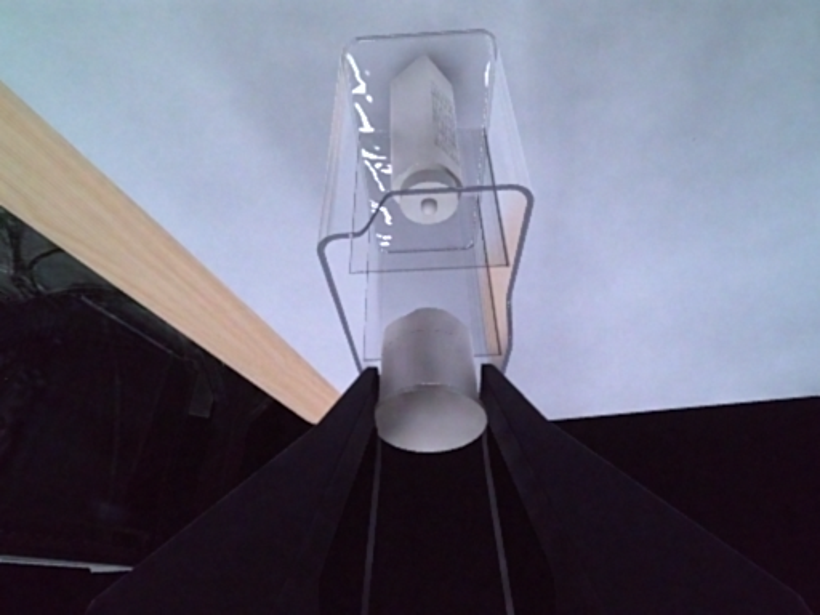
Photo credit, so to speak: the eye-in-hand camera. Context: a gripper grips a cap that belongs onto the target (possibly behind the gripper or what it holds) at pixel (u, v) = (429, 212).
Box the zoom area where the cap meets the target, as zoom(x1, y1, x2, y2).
zoom(300, 150, 670, 520)
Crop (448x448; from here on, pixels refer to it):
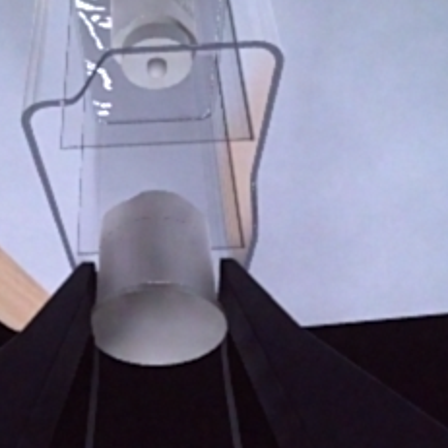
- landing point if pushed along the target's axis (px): (147, 76)
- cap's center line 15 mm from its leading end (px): (155, 282)
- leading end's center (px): (154, 228)
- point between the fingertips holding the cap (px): (157, 281)
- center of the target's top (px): (157, 75)
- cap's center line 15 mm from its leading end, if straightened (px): (156, 290)

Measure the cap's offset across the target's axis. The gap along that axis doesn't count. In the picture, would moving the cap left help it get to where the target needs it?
No

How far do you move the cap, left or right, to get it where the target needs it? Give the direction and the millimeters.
2.5 mm right

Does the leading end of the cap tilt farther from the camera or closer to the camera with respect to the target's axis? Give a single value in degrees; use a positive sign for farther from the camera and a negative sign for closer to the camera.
13
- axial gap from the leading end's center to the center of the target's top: 46.9 mm
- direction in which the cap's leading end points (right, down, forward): [0.00, -0.70, 0.72]
